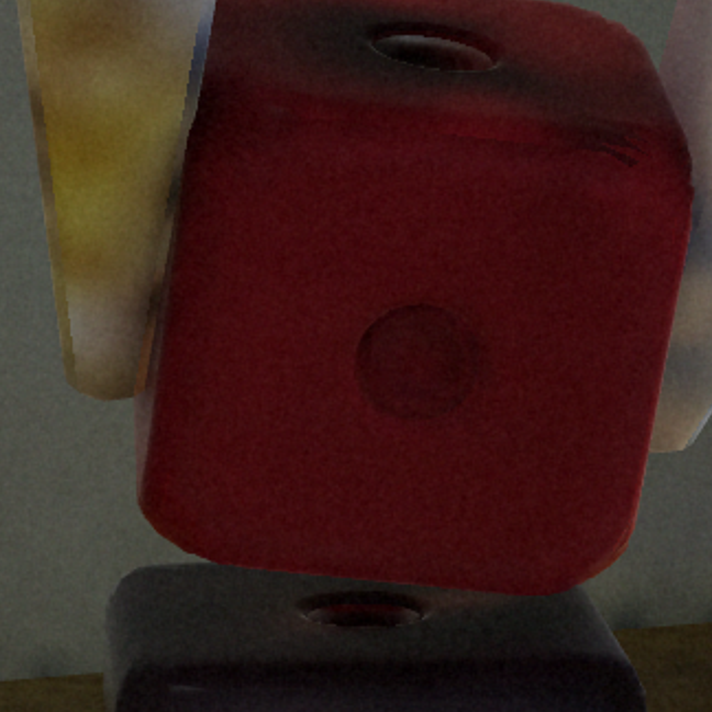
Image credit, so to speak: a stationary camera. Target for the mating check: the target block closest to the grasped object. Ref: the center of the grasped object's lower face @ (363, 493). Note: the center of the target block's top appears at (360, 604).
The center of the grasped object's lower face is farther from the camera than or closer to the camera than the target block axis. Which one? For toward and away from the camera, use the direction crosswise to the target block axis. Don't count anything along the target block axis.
Farther
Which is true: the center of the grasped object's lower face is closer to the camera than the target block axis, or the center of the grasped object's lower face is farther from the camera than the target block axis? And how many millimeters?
Farther, 1.9 mm
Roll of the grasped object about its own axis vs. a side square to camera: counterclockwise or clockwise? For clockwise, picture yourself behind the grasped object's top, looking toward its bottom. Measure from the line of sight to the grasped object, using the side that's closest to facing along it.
Counterclockwise
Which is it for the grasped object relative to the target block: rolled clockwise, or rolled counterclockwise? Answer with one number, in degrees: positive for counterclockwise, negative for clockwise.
-1
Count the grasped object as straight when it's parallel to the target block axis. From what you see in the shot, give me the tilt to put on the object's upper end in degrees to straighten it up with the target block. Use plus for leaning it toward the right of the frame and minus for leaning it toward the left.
-9°
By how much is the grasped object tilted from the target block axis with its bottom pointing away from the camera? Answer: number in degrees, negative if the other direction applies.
12
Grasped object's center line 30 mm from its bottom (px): (428, 88)
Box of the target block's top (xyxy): [111, 544, 636, 673]
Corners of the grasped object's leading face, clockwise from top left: (130, 380), (562, 426), (619, 617), (139, 569)
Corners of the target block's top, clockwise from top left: (111, 558), (562, 544), (636, 656), (128, 673)
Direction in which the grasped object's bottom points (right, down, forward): [-0.14, 0.91, 0.39]
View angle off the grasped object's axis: 67°
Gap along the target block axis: 7.5 mm
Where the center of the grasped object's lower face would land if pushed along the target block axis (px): (364, 598)
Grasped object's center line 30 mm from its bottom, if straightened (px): (360, 65)
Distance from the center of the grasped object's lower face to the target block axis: 1.9 mm
